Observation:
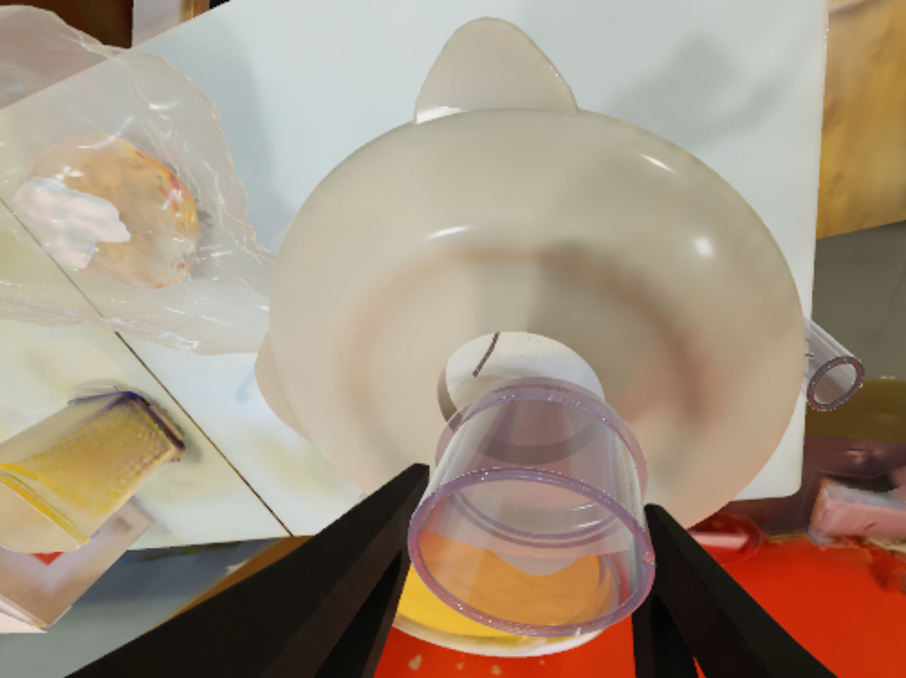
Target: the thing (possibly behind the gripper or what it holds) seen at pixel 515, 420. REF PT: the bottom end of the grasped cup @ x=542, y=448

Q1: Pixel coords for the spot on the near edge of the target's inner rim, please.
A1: x=540, y=246
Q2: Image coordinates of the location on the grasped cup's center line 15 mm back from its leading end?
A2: x=536, y=499
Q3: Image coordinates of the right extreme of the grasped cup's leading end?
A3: x=627, y=464
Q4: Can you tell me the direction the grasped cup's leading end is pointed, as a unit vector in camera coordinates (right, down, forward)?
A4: [0.11, -0.44, 0.89]
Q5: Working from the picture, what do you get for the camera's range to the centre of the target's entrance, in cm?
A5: 10.3 cm
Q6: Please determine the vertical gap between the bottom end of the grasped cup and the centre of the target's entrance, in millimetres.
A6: 7.1
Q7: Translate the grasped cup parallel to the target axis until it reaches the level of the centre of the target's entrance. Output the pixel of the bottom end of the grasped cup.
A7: x=545, y=427
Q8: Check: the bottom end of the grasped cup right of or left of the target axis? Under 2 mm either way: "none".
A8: right
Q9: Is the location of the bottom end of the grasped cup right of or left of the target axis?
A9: right
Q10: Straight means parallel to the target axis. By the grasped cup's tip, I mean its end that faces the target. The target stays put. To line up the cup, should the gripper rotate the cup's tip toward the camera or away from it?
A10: Rotate the tip 3.7° toward the camera.
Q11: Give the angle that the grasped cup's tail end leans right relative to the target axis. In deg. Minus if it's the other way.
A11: -0.6
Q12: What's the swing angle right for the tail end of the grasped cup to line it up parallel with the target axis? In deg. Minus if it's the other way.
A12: 0.6
